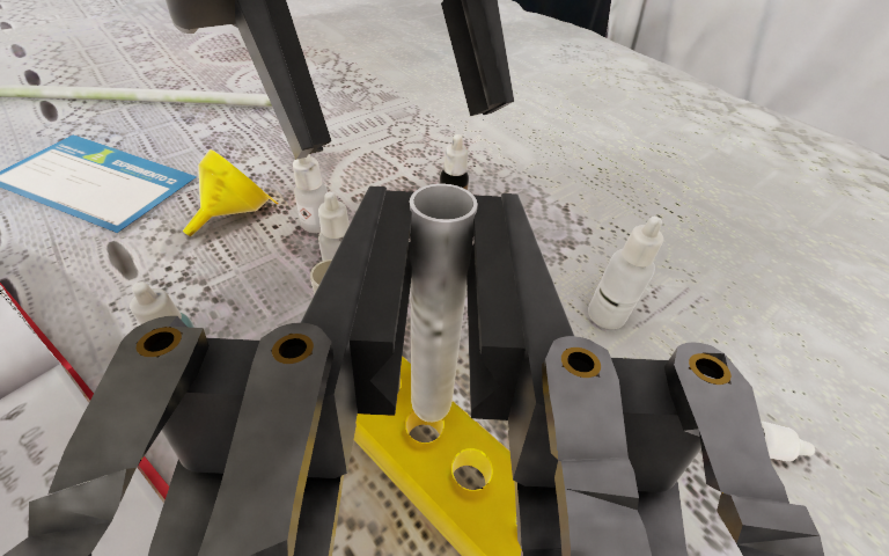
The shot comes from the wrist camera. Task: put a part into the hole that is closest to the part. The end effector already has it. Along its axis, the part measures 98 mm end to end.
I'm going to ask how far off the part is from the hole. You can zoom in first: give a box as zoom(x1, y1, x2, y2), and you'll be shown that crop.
zoom(310, 280, 520, 490)
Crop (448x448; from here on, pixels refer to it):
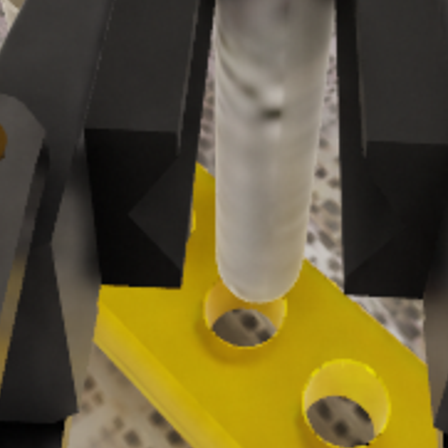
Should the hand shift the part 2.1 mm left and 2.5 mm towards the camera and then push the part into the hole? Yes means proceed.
No. That move goes the wrong way. Tilt the part's back end 4° towards the camera, pivoting on its bottom. Shift the part 2.1 mm left and 2.5 mm away from the camera. Then guide it straight in.
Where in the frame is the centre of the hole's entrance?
[245, 307]
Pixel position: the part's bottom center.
[258, 274]
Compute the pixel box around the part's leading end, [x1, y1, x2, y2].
[223, 243, 293, 306]
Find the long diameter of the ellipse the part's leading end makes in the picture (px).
71
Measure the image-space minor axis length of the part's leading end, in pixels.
63
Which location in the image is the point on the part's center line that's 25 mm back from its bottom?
[263, 196]
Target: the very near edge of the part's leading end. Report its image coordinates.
[256, 306]
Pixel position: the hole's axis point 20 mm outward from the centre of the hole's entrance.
[248, 260]
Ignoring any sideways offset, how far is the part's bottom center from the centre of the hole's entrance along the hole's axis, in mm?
19.7 mm
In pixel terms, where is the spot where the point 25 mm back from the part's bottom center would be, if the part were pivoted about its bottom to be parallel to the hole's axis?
[264, 204]
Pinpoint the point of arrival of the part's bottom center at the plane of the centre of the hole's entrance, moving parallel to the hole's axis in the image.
[254, 319]
